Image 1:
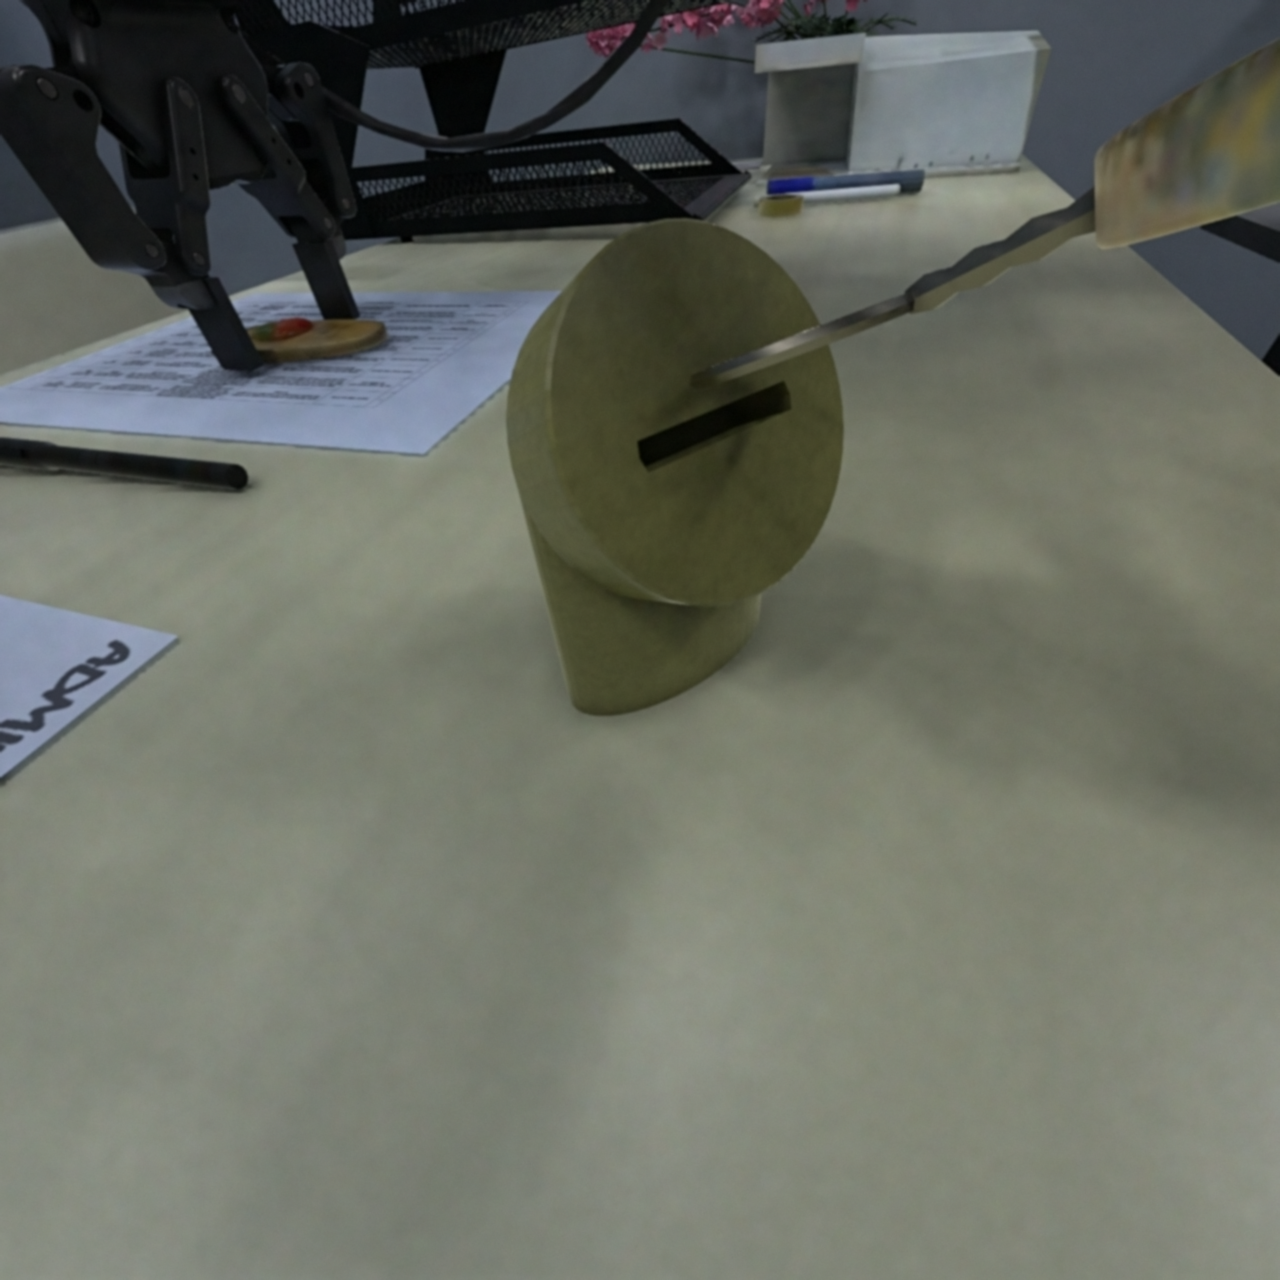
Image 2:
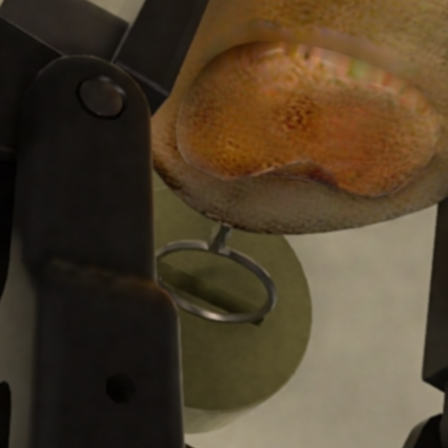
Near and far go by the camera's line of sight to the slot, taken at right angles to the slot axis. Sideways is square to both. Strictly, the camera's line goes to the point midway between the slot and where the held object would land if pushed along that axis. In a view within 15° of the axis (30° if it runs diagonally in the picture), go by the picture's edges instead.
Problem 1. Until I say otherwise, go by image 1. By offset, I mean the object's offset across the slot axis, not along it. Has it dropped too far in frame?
No

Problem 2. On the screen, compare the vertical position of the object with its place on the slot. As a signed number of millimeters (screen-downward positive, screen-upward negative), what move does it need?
+6 mm

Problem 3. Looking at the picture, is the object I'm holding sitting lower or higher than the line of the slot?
higher

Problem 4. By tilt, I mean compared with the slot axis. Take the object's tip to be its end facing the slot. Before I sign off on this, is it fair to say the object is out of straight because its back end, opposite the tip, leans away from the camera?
No

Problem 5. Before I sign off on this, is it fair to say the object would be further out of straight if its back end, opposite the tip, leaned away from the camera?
No

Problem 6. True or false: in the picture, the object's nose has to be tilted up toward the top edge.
False
